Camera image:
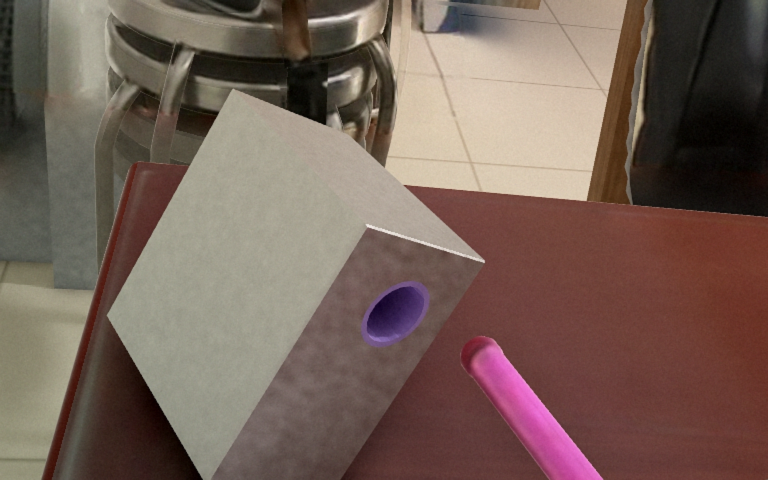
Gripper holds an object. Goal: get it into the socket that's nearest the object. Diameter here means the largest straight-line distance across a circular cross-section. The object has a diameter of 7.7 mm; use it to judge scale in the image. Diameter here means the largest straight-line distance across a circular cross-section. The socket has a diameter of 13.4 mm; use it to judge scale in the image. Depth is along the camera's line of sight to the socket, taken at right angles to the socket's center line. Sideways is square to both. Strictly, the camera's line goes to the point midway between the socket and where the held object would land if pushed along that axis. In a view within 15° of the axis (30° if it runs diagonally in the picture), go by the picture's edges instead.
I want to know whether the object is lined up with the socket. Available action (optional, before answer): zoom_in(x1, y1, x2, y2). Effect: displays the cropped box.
zoom_in(330, 180, 610, 460)
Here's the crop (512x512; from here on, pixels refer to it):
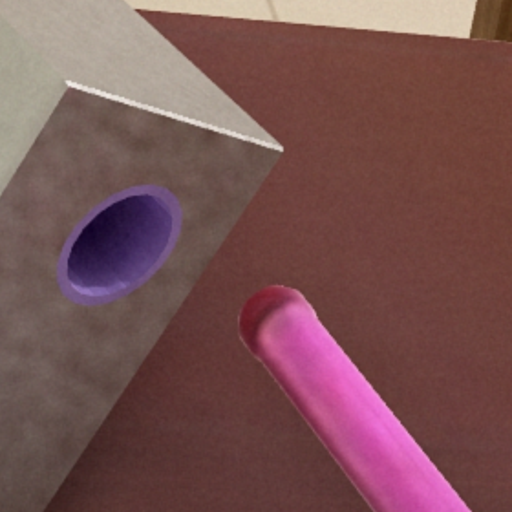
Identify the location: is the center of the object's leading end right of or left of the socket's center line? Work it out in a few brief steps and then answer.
Leading end at (262, 306), socket at (120, 246)
Gap along the axis ≈ 16.3 mm
Pushed straight in, it lands at (174, 215)
Its miss has a component of 60.7 px right
Scale that way ≈ 9.2 px/mm
Offset = 60.7 / 9.2 = 6.6 mm
=> right
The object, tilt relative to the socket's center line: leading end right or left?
right
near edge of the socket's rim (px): (93, 218)
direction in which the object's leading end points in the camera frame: [-0.47, -0.62, 0.63]
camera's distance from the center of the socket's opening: 19.3 cm
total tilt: 6 degrees
